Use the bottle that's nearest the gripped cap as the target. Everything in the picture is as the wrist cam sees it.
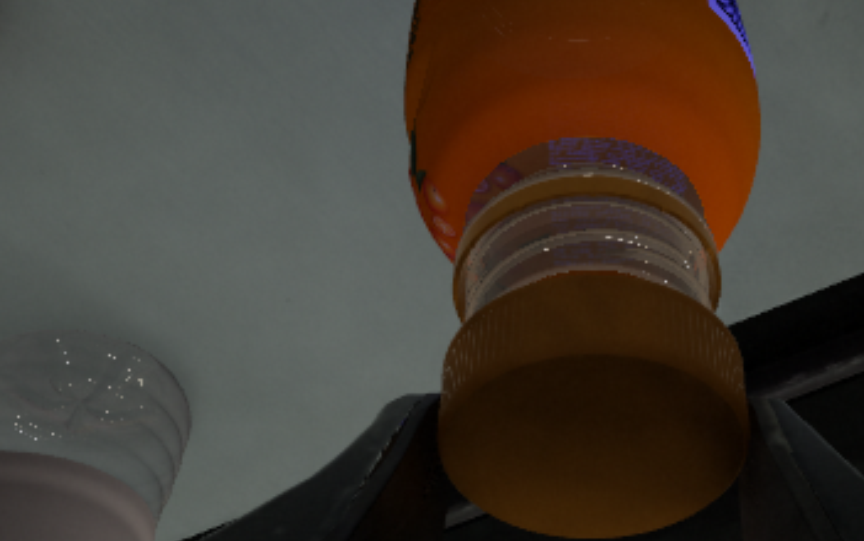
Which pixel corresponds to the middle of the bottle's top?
[589, 349]

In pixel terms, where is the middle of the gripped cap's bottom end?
[593, 381]

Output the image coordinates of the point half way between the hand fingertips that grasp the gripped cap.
[594, 388]

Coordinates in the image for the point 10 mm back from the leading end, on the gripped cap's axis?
[594, 442]

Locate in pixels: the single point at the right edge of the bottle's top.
[709, 345]

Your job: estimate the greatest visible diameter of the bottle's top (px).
237 px

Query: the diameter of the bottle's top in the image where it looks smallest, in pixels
159 px

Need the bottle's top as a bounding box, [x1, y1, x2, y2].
[470, 264, 708, 423]

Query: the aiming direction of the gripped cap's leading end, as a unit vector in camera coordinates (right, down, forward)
[-0.02, -0.65, 0.76]

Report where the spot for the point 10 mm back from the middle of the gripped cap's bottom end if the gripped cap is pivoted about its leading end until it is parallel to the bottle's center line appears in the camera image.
[595, 443]

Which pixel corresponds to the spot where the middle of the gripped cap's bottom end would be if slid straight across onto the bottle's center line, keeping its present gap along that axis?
[591, 396]

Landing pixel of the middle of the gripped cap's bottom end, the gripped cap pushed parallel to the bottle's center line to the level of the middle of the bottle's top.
[591, 334]

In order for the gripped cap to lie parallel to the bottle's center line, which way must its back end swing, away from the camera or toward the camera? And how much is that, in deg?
0°

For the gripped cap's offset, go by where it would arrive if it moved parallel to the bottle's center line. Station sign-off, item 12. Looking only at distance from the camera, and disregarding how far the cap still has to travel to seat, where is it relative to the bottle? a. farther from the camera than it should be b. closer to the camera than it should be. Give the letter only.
b

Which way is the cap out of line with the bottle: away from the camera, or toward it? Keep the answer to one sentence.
It is out of line toward the camera.

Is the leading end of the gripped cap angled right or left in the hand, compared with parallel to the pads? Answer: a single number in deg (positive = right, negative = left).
-1
